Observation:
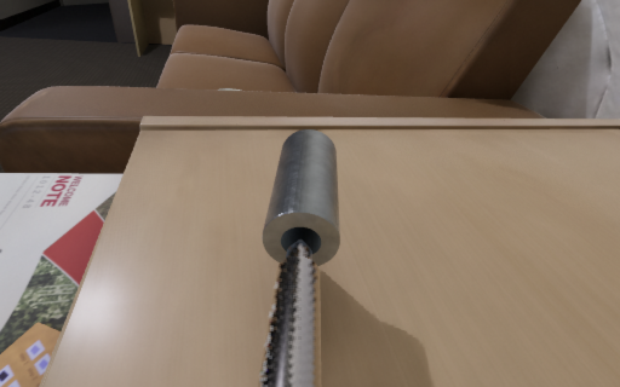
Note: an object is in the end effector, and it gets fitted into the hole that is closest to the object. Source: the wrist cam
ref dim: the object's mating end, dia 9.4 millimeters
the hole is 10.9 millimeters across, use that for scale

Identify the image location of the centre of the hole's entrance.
x=300, y=242
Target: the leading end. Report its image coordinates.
x=300, y=241
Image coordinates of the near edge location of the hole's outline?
x=302, y=227
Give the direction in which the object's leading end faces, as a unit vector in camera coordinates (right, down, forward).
[0.02, -0.45, 0.89]
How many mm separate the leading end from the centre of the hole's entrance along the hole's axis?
5.2 mm
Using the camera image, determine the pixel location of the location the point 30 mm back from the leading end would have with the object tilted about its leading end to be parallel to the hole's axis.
x=289, y=362
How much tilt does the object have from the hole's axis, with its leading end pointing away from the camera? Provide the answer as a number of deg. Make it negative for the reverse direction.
9.3
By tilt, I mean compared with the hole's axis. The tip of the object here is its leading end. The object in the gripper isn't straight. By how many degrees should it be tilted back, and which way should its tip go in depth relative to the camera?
9.3°, tip toward the camera
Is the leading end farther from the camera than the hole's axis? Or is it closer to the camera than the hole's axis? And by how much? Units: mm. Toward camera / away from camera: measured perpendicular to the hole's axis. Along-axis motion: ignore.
closer, 5.4 mm
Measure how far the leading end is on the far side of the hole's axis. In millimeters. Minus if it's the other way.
-5.4
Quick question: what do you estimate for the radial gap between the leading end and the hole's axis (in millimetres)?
5.4 mm
